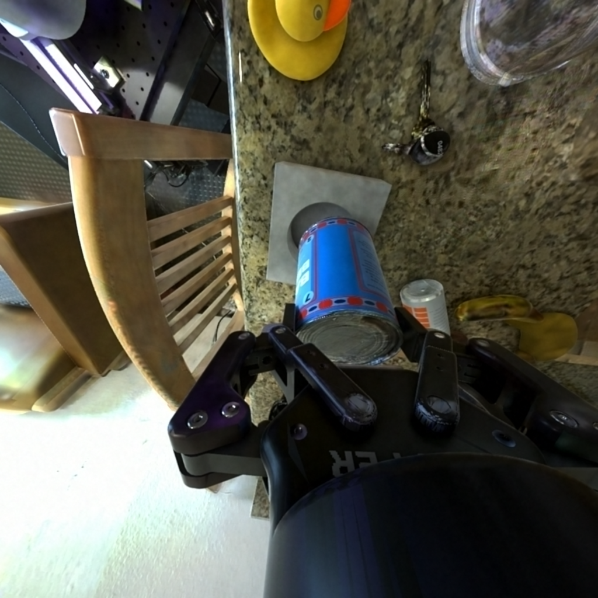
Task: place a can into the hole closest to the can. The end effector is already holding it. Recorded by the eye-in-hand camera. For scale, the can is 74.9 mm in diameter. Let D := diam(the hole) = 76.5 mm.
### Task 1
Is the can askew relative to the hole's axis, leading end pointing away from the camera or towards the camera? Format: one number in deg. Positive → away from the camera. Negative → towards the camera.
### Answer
-14

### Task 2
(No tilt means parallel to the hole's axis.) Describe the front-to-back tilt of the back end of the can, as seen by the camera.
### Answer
Leaning away from the camera

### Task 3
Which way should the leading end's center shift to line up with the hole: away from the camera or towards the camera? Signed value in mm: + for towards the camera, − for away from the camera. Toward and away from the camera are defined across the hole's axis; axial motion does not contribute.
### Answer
6.5

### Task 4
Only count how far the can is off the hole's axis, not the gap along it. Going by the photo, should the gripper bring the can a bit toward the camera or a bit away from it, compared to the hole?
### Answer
A bit toward the camera, 6.5 mm.

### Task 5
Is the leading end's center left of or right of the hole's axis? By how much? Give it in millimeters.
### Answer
right, 13.0 mm

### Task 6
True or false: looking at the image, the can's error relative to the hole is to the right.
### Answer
True
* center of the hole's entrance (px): [322, 240]
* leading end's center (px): [335, 250]
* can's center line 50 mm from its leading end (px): [338, 284]
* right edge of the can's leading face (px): [372, 247]
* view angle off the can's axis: 36°

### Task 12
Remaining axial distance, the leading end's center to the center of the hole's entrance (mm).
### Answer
Can't tell exactly at this size: roughly 0 to 18 mm. A closer look would help.
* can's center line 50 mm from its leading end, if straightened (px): [337, 273]
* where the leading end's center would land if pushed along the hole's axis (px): [334, 245]
